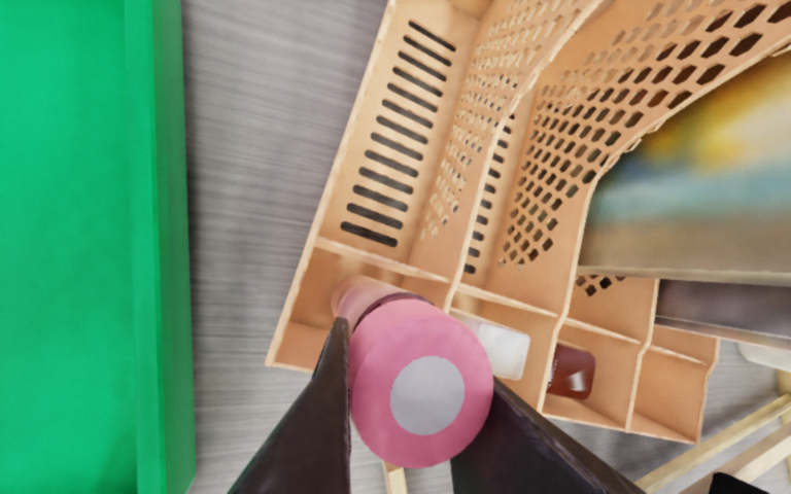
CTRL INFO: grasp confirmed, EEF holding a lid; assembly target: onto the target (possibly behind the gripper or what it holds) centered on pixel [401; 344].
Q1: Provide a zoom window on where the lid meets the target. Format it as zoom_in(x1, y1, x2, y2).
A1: zoom_in(260, 230, 480, 450)
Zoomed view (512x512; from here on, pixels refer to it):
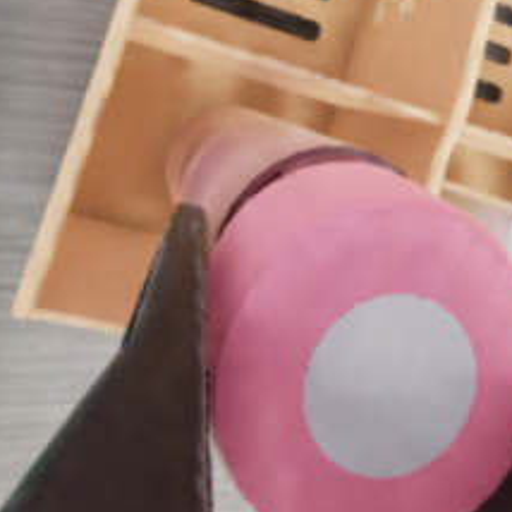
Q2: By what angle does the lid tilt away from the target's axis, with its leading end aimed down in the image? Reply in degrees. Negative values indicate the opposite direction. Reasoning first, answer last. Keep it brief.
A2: Leading end at (339, 301)
20 mm back along its center line: (379, 364)
If it were straight, that would be at (390, 357)
The difference has a component of 5.4 px down in the image
At about 7.97 px/mm, that's 5.4 / 7.97 = 0.7 mm
Its tail end leans asin(0.7 / 20) = 2° that way, so its leading end points up in the image
Answer: -2
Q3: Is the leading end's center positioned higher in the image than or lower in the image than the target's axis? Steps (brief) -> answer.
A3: Leading end at (339, 301), target at (330, 266)
Gap along the axis ≈ 7.8 mm
Pushed straight on, it lands at (324, 284)
Its miss has a component of 17.3 px down in the image
Scale that way ≈ 5.92 px/mm
Offset = 17.3 / 5.92 = 2.9 mm
Answer: lower
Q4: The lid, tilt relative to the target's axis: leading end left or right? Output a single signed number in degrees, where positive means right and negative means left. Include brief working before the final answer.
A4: Leading end at (339, 301)
20 mm back along its center line: (379, 364)
If it were straight, that would be at (390, 357)
The difference has a component of 11.4 px left
At about 7.31 px/mm, that's 11.4 / 7.31 = 1.6 mm
Its tail end leans asin(1.6 / 20) = 5° that way, so its leading end points right
Answer: 5
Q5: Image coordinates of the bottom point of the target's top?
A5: (330, 391)
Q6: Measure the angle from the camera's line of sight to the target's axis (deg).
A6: 25 deg
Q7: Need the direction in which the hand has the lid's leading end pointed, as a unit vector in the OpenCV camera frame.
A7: [-0.22, 0.00, 0.98]
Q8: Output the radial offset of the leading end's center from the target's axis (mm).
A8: 3.1 mm
